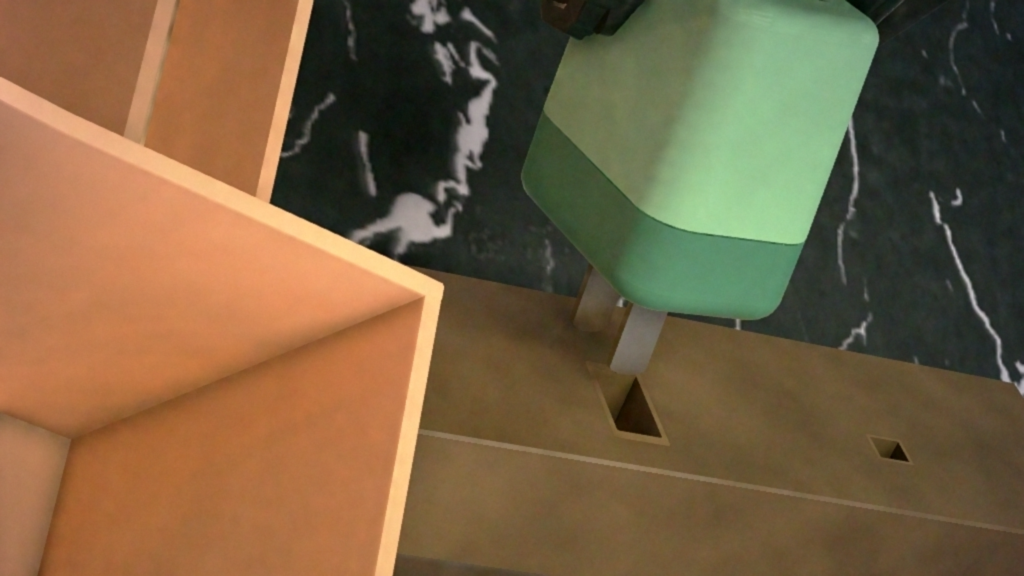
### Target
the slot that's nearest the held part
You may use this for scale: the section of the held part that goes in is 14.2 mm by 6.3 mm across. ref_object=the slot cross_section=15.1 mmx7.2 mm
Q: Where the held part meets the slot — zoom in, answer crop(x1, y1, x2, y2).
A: crop(370, 0, 850, 480)
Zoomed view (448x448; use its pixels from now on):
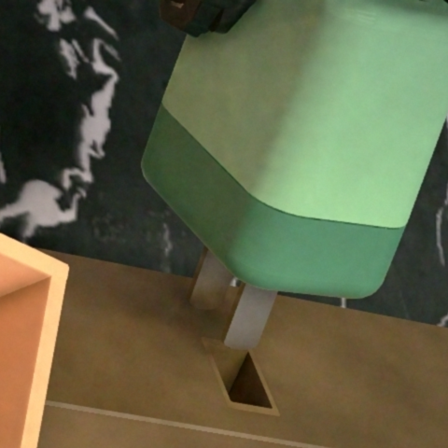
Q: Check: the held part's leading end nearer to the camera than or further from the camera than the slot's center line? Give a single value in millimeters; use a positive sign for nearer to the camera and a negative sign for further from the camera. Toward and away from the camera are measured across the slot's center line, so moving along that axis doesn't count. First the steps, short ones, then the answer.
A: Leading end at (218, 327), slot at (239, 375)
Gap along the axis ≈ 4.0 mm
Pushed straight in, it lands at (209, 347)
Its miss has a component of 12.7 px further from the camera
Scale that way ≈ 3.16 px/mm
Offset = 12.7 / 3.16 = 4.0 mm
Answer: -4.0
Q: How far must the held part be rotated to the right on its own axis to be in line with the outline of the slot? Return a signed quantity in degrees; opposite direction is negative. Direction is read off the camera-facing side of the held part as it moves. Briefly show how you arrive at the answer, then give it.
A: Across its leading end, its midline runs from (201, 326) to (235, 329)
Matched to the slot, that would run from (200, 324) to (236, 330)
So it's rolled about 10° to the right
Answer: -10
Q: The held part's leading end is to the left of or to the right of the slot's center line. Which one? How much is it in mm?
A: Left, 6.1 mm
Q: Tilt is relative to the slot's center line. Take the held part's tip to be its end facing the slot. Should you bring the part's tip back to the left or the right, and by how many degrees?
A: The left, 4°
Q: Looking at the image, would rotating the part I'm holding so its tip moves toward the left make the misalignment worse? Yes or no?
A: No
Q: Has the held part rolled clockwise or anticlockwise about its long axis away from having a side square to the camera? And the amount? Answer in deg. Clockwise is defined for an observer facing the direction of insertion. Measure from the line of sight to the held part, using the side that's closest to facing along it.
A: Anticlockwise, 35°
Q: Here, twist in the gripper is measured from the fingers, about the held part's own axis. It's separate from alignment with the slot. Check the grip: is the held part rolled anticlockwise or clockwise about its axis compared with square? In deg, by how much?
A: Anticlockwise, 9°
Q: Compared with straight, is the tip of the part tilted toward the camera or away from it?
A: The tip is tilted 6° toward the camera.
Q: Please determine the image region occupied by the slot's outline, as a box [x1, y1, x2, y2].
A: [207, 343, 273, 409]
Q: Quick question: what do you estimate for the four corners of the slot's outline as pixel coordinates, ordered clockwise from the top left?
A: (207, 343), (248, 351), (273, 409), (230, 401)
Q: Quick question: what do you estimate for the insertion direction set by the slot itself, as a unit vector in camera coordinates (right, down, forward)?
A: [-0.34, 0.81, 0.47]
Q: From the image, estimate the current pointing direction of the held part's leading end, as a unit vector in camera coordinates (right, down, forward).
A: [-0.31, 0.88, 0.37]
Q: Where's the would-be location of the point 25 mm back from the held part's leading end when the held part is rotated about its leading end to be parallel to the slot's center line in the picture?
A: (278, 195)
